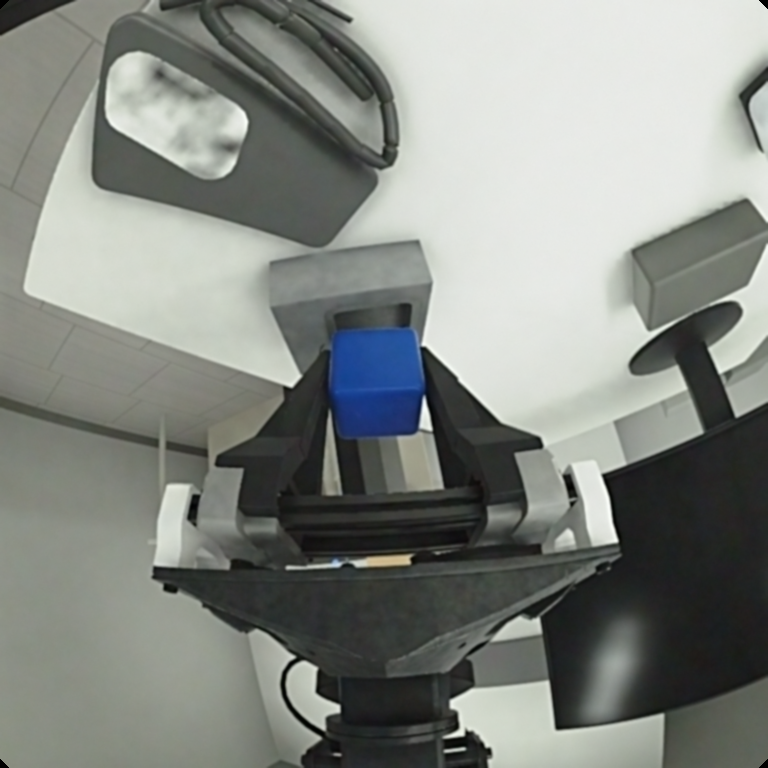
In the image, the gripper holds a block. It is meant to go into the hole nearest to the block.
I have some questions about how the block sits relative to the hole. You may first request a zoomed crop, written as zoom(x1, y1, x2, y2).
zoom(260, 240, 500, 480)
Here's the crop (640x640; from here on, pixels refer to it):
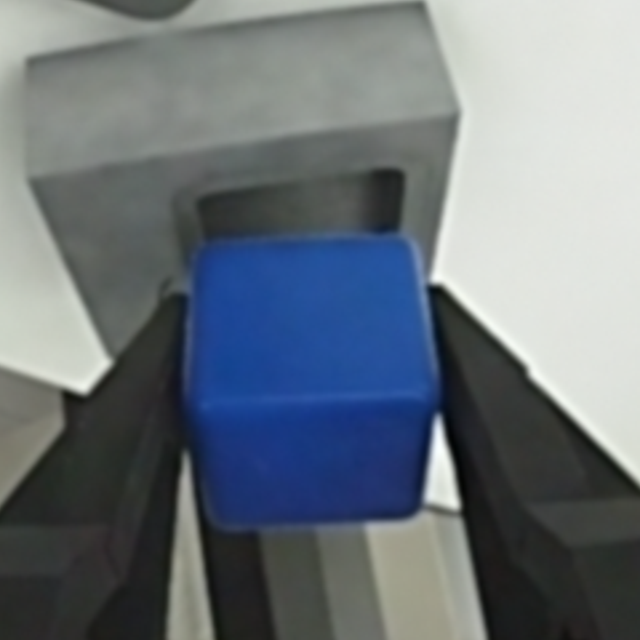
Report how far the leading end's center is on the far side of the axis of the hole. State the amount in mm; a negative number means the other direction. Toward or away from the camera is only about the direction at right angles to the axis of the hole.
-4.5
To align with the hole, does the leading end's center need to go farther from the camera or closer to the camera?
farther
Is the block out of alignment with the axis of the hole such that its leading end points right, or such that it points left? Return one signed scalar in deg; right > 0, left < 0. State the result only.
6
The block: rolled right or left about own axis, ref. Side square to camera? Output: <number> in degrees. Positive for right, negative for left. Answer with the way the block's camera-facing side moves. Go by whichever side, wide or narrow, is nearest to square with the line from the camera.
1
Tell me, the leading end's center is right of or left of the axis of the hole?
left
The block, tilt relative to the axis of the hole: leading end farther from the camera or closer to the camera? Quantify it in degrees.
farther, 16 deg
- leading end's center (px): (306, 305)
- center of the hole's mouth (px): (302, 237)
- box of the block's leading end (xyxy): [196, 227, 411, 372]
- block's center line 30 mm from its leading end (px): (312, 430)
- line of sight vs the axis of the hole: 58 deg
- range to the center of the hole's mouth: 20.5 cm
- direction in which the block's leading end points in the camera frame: [-0.05, -0.78, 0.63]
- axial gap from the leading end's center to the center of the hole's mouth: 18.1 mm
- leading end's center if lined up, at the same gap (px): (317, 313)
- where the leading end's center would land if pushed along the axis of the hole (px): (291, 227)
